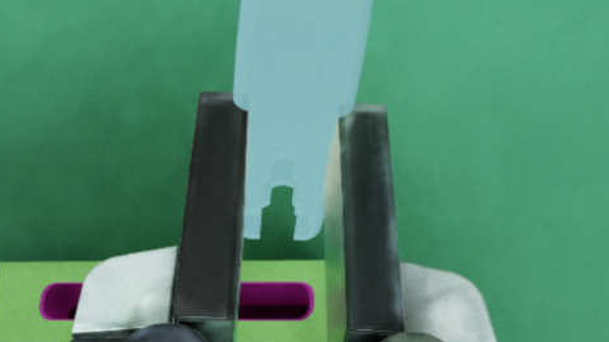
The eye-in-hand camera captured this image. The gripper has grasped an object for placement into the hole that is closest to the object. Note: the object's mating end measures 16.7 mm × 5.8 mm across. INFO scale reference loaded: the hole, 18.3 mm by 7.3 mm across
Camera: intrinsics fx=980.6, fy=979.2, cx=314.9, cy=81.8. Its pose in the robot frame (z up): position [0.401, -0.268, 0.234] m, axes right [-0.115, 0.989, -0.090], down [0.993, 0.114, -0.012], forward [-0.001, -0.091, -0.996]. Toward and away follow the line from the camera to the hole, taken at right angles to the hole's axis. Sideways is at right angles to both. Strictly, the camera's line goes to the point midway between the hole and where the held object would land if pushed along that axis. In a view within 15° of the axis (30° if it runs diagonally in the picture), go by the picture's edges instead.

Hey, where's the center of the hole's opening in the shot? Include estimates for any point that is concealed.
(264, 301)
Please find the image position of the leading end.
(277, 224)
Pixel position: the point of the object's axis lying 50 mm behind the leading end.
(292, 107)
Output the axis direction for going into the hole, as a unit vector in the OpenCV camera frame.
[0.10, 0.49, 0.87]
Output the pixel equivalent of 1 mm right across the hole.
5.0
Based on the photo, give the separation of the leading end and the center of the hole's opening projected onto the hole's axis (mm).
19.5 mm
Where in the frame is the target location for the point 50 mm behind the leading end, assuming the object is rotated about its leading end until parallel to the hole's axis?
(229, 98)
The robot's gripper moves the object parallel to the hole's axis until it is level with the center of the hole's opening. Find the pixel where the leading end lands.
(290, 259)
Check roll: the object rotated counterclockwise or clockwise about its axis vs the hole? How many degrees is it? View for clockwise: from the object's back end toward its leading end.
counterclockwise, 1°
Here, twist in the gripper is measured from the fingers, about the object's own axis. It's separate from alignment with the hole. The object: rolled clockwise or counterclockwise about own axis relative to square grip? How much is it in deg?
counterclockwise, 1°
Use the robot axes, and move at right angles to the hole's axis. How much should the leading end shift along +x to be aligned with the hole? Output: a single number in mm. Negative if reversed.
+8.2
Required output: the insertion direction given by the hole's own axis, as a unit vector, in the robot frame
[0.47, 0.08, -0.88]
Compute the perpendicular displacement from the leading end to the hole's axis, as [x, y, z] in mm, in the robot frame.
[8.2, -3.7, 4.1]
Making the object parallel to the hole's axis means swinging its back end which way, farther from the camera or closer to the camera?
farther
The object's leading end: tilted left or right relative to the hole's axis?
left
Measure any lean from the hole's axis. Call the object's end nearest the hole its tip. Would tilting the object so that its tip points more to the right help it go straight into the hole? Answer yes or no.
yes
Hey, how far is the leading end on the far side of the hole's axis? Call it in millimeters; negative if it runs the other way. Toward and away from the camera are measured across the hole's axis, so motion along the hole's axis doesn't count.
+5.8
